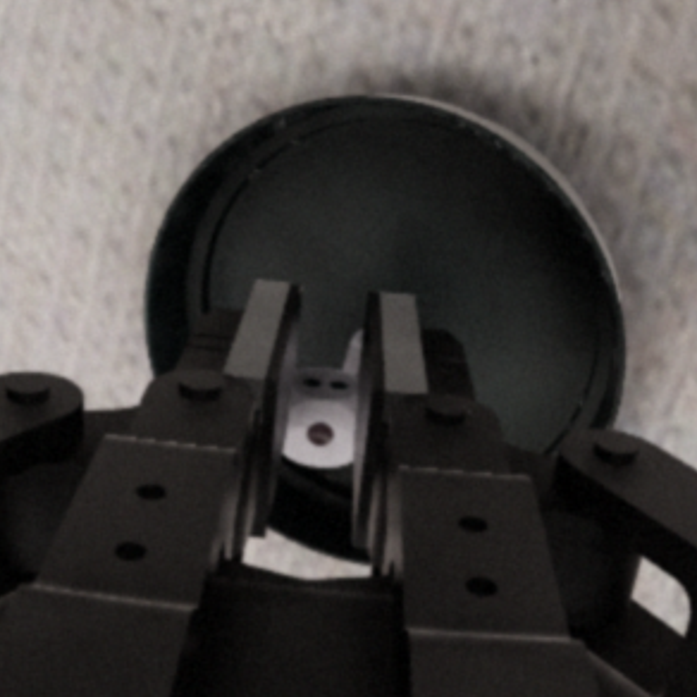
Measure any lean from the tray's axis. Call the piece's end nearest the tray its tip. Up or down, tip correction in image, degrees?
Down 4°
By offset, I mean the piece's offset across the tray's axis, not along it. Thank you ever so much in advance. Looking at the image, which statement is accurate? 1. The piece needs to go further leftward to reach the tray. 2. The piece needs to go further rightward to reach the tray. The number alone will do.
2
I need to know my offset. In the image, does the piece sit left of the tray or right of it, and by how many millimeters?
Left of it, 5.7 mm
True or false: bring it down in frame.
False
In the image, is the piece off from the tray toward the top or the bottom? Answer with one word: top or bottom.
bottom
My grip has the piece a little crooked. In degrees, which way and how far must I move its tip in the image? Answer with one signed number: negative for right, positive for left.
-16°
